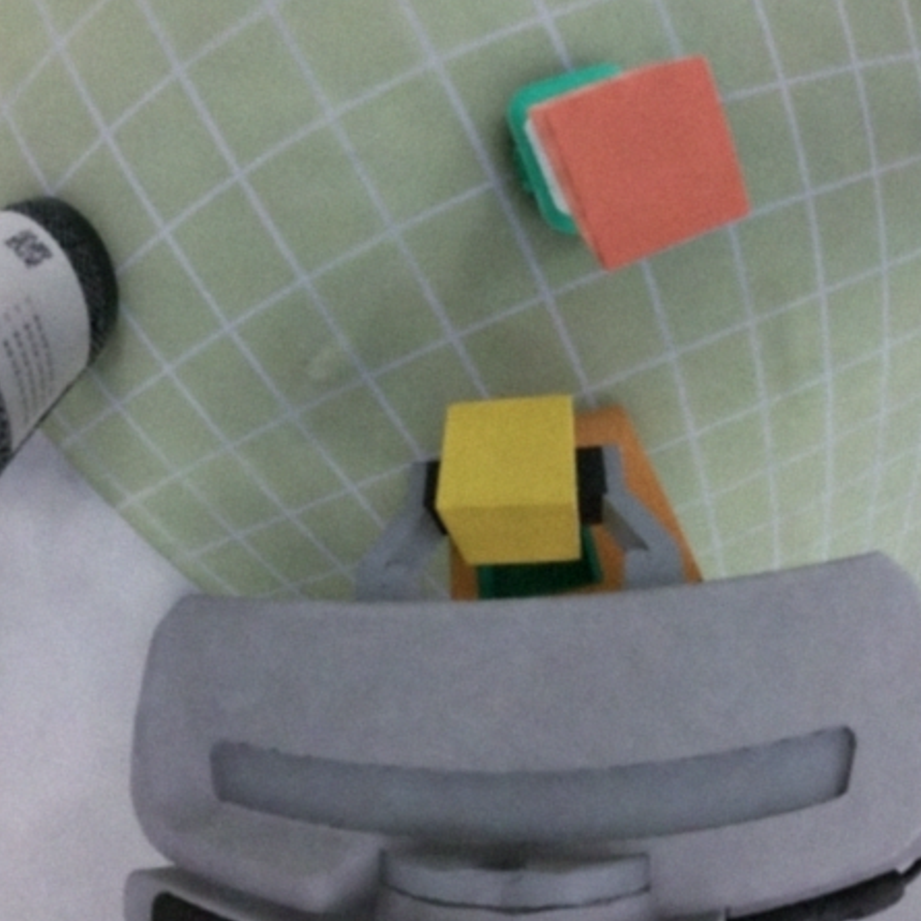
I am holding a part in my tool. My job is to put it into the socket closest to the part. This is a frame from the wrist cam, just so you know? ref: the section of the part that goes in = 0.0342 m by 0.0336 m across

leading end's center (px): [523, 513]
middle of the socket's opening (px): [533, 549]
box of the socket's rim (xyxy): [476, 500, 599, 604]
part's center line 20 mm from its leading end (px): [514, 479]
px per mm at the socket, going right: 3.0
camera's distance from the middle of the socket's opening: 17.5 cm
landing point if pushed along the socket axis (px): [533, 549]
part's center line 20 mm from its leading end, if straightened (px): [509, 465]

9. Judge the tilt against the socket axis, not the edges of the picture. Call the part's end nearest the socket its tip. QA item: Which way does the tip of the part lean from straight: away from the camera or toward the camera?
The tip leans 16.2° away from the camera.

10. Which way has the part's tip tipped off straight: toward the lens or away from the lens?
Away from the lens, by 16.2°.

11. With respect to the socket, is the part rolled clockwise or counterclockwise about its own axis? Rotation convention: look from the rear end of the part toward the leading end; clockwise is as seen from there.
clockwise

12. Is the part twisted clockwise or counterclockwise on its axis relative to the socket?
clockwise

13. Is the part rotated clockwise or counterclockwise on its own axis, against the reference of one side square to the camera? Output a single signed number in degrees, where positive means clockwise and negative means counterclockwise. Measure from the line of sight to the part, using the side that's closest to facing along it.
12.6

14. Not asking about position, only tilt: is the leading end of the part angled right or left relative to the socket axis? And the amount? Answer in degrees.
0.7° left

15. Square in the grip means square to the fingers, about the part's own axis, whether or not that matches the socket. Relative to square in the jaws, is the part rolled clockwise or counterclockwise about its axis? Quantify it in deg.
1.5° clockwise
